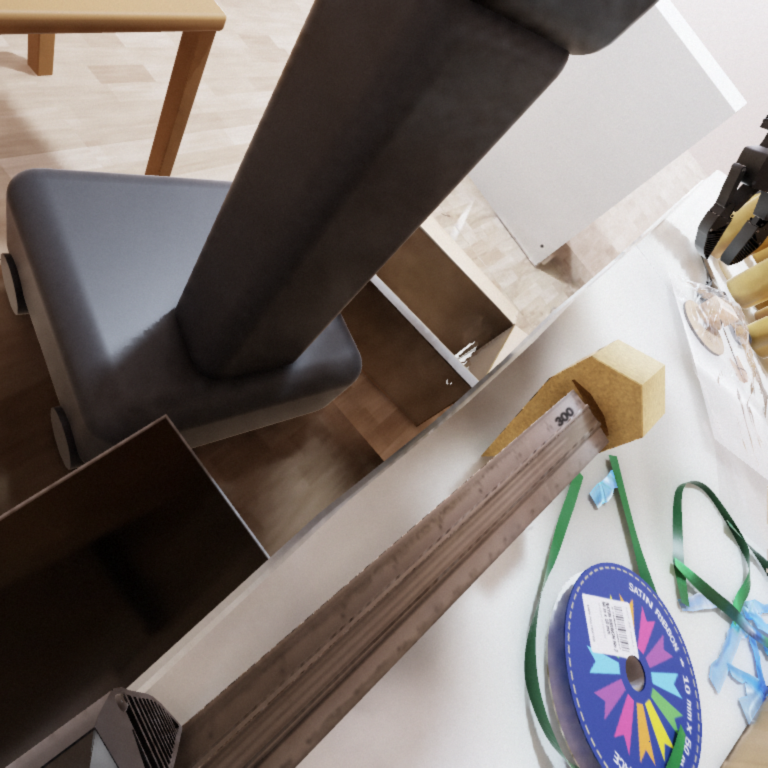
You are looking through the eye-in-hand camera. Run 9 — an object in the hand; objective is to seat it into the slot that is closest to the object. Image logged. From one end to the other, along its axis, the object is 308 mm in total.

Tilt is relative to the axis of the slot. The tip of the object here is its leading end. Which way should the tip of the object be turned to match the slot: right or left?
Left
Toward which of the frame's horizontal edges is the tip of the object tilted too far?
Toward the top edge
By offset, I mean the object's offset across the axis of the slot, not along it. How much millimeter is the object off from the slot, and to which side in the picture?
1.8 mm to the right
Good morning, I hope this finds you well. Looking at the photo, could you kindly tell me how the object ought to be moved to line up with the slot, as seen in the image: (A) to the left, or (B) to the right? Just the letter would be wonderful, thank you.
A
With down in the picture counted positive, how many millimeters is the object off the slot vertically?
2.5 mm
